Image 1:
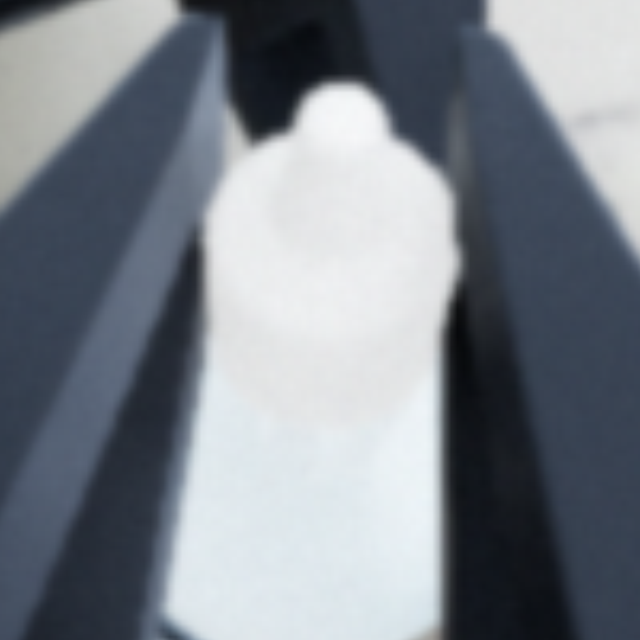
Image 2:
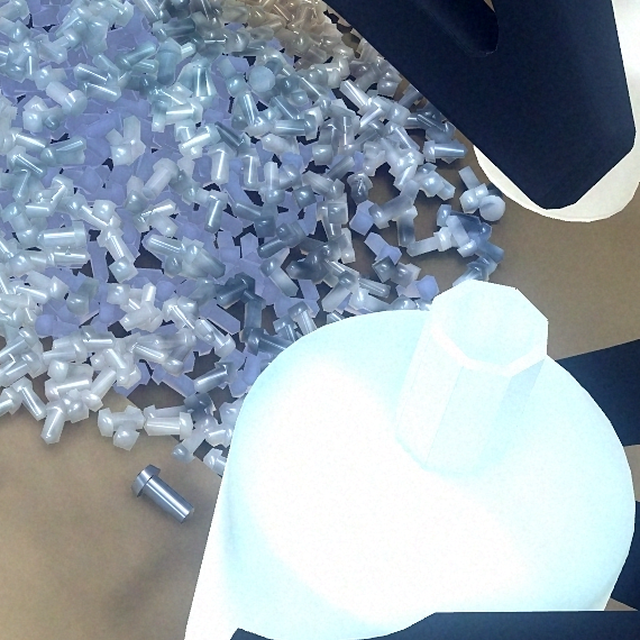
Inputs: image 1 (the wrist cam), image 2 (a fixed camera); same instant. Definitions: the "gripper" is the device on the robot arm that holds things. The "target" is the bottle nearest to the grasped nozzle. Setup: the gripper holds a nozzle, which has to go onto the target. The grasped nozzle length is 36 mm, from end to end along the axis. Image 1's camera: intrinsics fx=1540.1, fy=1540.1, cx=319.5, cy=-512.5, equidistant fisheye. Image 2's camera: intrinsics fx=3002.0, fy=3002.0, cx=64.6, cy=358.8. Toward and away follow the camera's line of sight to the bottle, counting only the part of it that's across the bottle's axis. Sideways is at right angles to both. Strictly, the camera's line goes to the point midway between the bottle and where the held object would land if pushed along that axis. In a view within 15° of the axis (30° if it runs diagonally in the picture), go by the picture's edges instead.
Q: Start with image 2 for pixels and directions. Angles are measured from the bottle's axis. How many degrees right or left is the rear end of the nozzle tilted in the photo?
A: 4° right.
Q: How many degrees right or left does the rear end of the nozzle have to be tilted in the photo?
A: 4° left.
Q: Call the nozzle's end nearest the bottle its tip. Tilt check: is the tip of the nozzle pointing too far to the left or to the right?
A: left
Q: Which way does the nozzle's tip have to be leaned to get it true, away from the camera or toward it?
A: Away
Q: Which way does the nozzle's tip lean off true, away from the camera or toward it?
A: Toward
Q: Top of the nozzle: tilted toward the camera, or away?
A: Away
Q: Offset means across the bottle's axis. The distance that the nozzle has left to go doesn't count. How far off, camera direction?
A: 5 mm too far from the camera.
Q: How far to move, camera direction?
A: 5 mm toward the camera.
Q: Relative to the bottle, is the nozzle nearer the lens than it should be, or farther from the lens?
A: Farther
